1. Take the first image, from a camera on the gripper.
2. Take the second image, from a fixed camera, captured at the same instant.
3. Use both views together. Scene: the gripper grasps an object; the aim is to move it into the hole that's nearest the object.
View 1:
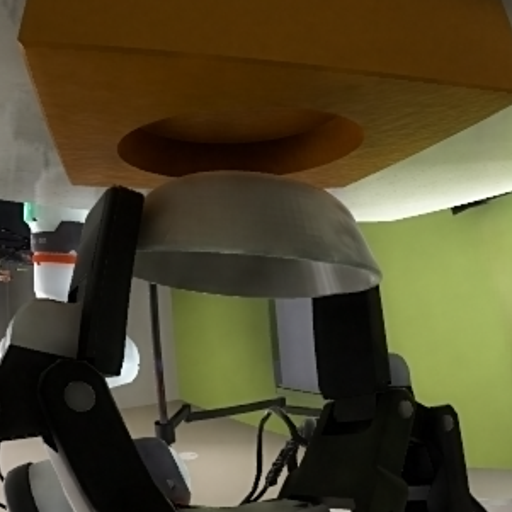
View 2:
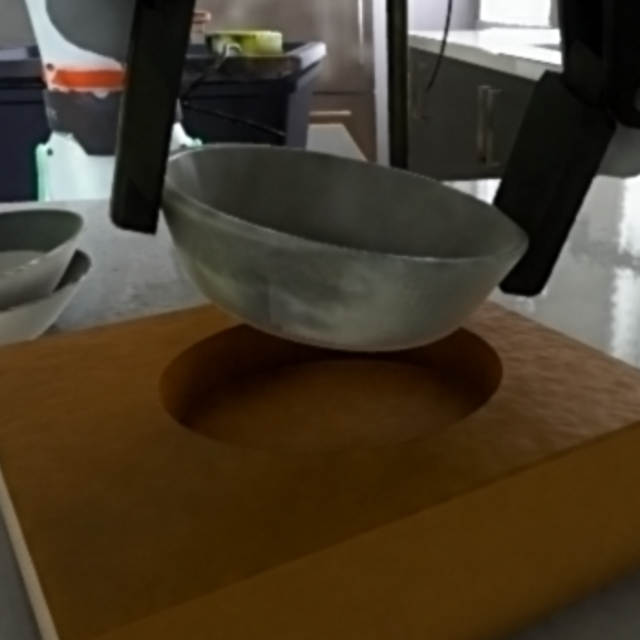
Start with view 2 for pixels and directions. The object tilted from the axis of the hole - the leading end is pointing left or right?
left
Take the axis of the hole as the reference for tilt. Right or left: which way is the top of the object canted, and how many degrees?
Right, 13 degrees
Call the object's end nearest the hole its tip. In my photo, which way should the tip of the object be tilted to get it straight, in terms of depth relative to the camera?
Toward the camera
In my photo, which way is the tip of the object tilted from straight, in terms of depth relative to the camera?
Away from the camera
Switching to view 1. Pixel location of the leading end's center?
[248, 200]
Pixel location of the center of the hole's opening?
[241, 152]
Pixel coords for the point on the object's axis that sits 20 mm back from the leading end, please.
[243, 273]
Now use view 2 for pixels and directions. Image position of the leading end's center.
[326, 305]
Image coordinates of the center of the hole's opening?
[334, 366]
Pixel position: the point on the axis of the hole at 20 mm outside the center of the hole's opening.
[328, 271]
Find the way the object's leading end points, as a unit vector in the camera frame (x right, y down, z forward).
[-0.22, 0.89, 0.39]
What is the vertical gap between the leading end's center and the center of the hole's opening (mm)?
13.3 mm
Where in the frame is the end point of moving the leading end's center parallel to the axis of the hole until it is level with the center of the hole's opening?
[329, 368]
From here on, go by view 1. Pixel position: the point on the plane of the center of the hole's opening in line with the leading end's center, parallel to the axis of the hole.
[245, 153]
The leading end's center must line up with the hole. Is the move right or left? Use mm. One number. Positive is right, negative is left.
-0.9
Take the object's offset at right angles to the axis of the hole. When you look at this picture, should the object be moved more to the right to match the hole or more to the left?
left
